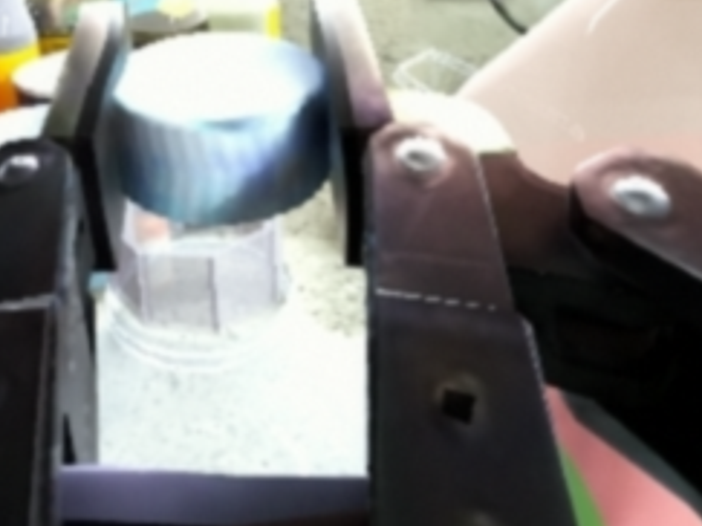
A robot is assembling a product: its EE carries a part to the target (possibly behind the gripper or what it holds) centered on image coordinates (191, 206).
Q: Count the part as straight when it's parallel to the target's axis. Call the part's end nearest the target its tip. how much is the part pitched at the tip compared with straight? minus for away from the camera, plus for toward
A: -5°
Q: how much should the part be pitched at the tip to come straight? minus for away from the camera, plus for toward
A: +5°
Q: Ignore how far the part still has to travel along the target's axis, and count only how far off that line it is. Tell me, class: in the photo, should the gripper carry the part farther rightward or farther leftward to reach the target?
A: It should carry it farther leftward.
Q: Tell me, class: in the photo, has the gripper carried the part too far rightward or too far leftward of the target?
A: It has carried it too far rightward.
